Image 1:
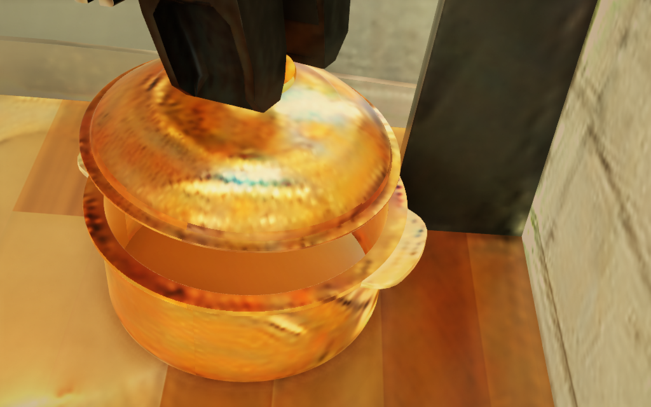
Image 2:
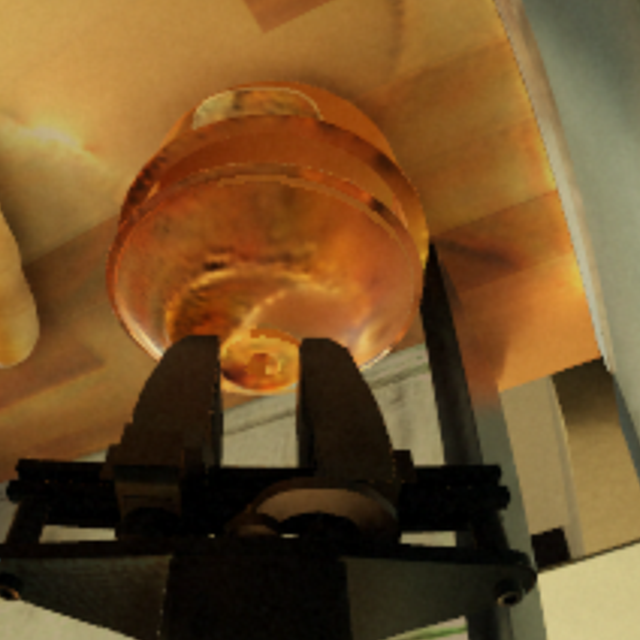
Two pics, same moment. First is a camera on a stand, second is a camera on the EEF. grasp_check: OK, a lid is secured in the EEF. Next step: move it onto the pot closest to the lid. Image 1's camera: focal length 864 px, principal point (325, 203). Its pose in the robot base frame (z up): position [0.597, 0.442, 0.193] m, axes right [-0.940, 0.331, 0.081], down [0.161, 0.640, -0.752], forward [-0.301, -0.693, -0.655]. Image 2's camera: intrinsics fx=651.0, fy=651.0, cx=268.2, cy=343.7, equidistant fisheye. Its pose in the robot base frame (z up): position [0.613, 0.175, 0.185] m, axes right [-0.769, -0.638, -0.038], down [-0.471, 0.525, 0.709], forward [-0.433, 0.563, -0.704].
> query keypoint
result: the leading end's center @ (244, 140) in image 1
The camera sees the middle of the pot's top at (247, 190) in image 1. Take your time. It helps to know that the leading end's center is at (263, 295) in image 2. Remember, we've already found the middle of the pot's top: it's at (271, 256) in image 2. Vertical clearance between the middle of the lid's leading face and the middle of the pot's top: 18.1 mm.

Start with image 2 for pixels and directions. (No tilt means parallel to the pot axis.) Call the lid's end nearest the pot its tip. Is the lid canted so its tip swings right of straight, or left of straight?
Left
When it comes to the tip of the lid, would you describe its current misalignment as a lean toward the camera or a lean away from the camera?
Toward
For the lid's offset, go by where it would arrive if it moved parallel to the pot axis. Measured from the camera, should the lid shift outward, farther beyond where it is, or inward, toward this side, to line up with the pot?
Outward
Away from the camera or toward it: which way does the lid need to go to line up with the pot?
away
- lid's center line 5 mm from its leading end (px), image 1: (245, 125)
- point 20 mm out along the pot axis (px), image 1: (249, 133)
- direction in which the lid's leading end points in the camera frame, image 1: [-0.15, 0.74, 0.66]
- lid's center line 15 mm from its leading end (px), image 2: (263, 338)
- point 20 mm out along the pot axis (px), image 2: (268, 302)
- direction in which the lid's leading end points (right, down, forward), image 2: [0.01, -0.75, 0.66]
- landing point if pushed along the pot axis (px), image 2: (266, 254)
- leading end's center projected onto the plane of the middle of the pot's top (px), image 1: (242, 192)
